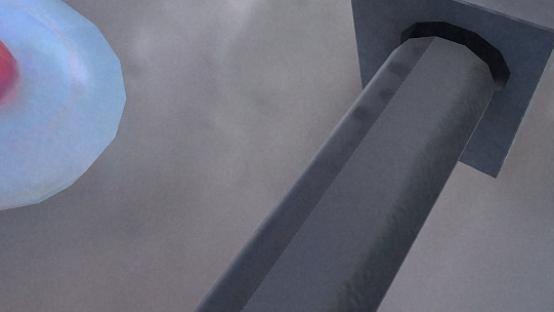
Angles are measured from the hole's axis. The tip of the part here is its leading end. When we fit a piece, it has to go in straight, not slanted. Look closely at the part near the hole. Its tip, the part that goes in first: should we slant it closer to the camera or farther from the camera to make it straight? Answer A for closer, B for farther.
A
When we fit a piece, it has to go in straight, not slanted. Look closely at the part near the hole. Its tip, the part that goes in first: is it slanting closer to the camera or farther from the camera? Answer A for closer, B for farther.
B
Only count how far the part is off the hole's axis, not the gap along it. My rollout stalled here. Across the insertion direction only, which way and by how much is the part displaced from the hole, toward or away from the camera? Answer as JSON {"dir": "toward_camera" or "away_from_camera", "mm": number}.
{"dir": "away_from_camera", "mm": 3.7}
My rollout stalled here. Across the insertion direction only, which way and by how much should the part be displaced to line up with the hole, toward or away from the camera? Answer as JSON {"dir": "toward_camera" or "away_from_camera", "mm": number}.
{"dir": "toward_camera", "mm": 3.7}
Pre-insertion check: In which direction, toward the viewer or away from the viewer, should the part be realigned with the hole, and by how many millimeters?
Toward the viewer, 3.7 mm
